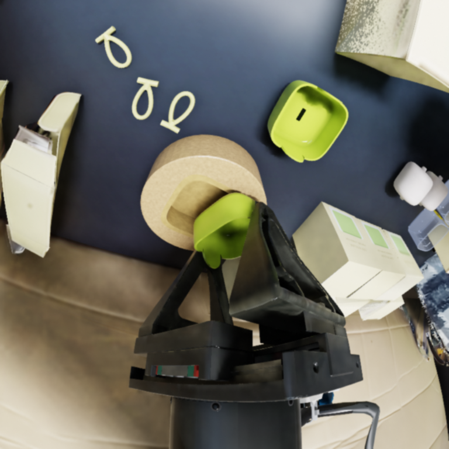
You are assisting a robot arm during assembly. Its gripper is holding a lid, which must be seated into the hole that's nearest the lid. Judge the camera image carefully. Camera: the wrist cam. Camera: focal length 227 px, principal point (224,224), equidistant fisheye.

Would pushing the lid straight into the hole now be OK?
Not yet. Tilt the lid's rear end 7° left and 11° towards the camera, pivoting on its leading end. Roll it 11° counterclockwise, as seen from its rear end. Shift the lid 1.9 cm left and 0.2 cm away from the camera. Then slide it straight in.

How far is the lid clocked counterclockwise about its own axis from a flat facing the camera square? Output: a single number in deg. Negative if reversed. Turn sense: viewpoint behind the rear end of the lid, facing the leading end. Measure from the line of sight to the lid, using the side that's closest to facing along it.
+36

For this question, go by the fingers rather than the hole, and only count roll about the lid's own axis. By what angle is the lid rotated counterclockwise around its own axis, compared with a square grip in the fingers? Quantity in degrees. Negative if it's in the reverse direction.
-2

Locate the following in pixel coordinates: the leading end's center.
(230,214)

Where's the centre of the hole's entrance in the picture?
(203,212)

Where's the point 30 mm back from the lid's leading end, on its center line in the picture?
(238,253)

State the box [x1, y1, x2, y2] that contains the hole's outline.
[166, 180, 241, 238]

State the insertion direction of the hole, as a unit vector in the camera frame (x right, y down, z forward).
[-0.03, -0.71, 0.70]

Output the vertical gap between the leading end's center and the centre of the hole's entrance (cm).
0.4 cm

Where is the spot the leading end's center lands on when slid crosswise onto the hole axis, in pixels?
(202,216)

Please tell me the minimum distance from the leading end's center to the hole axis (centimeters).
1.9 cm
